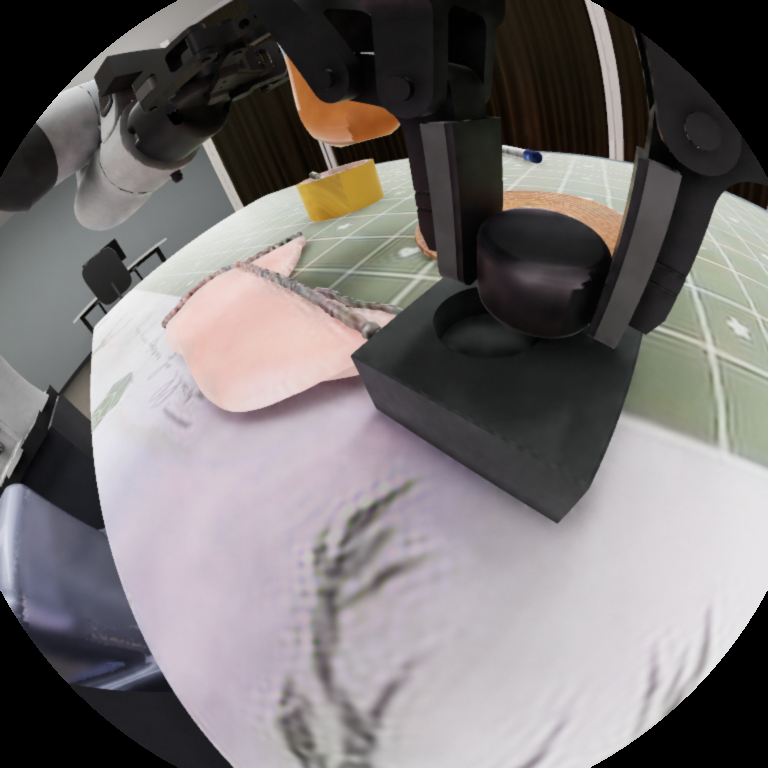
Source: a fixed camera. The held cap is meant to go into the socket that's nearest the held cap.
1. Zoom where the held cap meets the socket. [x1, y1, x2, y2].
[330, 90, 670, 430]
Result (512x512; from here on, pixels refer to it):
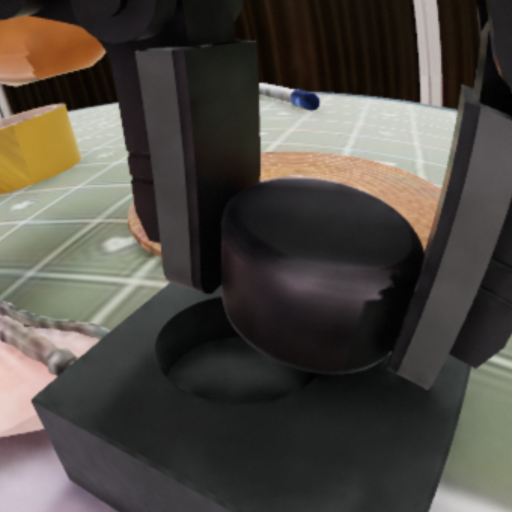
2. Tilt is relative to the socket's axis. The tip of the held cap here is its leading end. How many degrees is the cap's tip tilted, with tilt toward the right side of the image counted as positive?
-5.9°
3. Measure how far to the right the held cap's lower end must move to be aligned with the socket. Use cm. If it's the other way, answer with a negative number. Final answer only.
-1.22
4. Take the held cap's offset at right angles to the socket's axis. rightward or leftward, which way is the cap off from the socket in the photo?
rightward
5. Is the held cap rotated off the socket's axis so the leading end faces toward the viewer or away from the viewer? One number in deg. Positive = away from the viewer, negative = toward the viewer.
+6.9
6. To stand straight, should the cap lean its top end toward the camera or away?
away
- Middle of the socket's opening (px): (240, 341)
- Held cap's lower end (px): (311, 310)
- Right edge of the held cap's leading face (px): (394, 323)
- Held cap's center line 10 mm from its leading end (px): (320, 260)
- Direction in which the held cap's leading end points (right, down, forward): [0.21, 0.54, 0.82]
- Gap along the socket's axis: 0.73 cm
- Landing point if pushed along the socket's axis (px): (309, 345)
